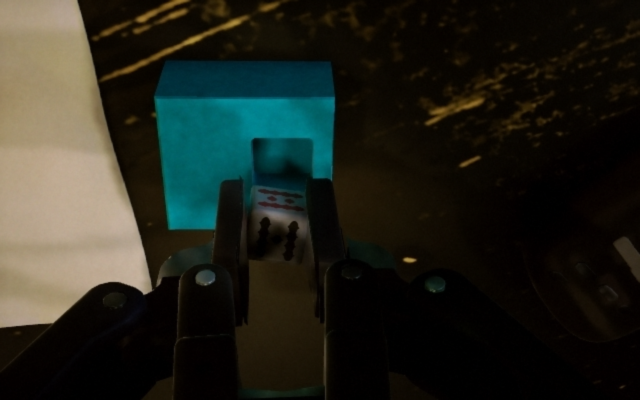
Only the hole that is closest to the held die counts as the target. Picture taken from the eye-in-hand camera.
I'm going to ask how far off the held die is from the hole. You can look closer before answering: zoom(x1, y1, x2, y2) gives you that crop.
zoom(210, 130, 370, 290)
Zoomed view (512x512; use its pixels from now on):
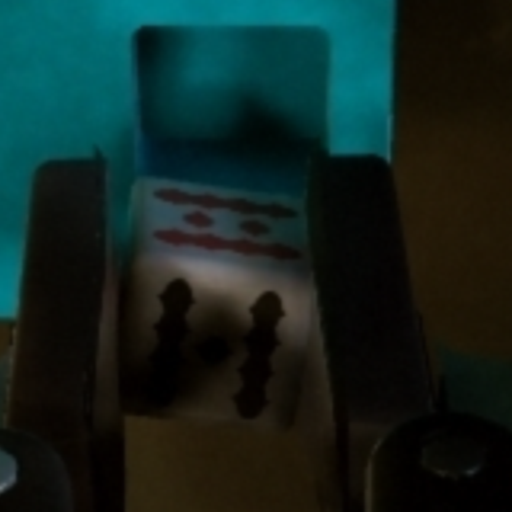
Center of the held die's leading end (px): (210, 260)
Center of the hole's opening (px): (231, 111)
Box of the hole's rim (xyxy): [129, 25, 332, 194]
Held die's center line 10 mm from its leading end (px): (211, 316)
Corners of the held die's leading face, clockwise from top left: (134, 169), (315, 195), (283, 348), (108, 324)
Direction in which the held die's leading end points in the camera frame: [-0.06, -0.47, 0.88]
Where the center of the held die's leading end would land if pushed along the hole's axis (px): (212, 199)
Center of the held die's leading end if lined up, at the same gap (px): (231, 171)

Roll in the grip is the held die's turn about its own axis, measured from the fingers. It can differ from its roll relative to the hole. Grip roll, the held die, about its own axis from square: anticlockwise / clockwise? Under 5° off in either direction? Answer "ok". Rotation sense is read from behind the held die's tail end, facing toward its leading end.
Clockwise

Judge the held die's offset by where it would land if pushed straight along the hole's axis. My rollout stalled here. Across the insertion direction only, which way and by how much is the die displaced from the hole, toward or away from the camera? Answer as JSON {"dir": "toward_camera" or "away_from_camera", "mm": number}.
{"dir": "away_from_camera", "mm": 9.5}

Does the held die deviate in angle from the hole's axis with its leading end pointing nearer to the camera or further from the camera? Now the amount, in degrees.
6° further

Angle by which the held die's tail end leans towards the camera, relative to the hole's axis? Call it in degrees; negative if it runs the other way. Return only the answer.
6

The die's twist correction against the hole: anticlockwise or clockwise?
The twist correction is anticlockwise.

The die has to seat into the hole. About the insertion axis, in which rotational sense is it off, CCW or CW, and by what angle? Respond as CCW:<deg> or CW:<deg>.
CW:10

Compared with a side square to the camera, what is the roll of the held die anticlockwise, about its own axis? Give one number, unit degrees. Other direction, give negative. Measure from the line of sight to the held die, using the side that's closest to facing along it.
-10
